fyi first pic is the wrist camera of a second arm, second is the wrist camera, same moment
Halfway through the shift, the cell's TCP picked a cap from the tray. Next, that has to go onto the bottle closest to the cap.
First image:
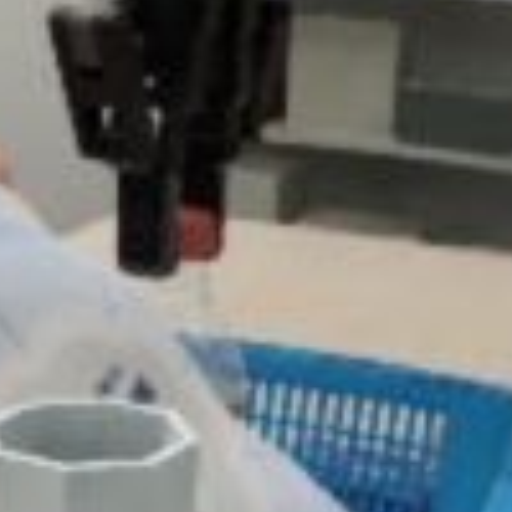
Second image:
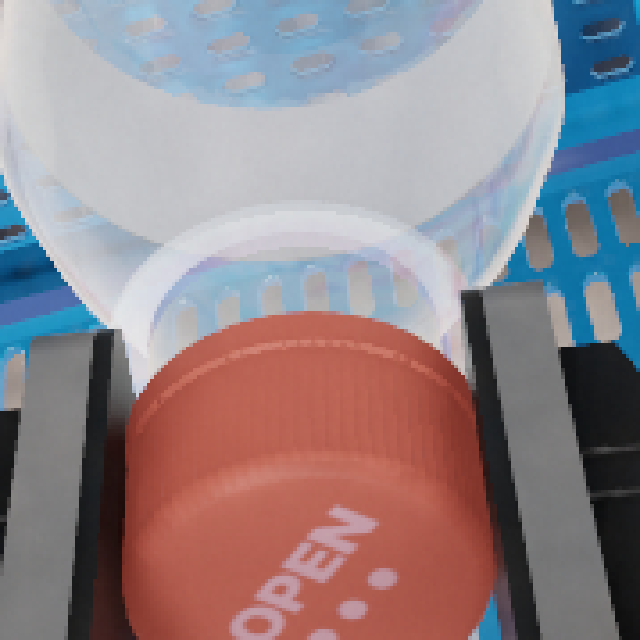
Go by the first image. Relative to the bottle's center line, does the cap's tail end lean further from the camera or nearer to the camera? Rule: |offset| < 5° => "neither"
neither

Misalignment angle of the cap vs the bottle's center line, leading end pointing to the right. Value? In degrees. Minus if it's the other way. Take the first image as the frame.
0
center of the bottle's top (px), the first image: (171, 276)
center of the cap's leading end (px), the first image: (173, 252)
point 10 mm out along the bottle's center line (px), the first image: (172, 250)
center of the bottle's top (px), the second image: (295, 359)
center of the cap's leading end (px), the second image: (304, 443)
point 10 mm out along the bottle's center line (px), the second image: (300, 449)
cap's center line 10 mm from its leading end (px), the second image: (308, 543)
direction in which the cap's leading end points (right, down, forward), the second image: [-0.08, -0.49, 0.87]
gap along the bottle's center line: 9 mm
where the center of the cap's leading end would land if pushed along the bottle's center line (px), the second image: (299, 360)
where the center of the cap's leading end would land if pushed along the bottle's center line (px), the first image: (172, 276)
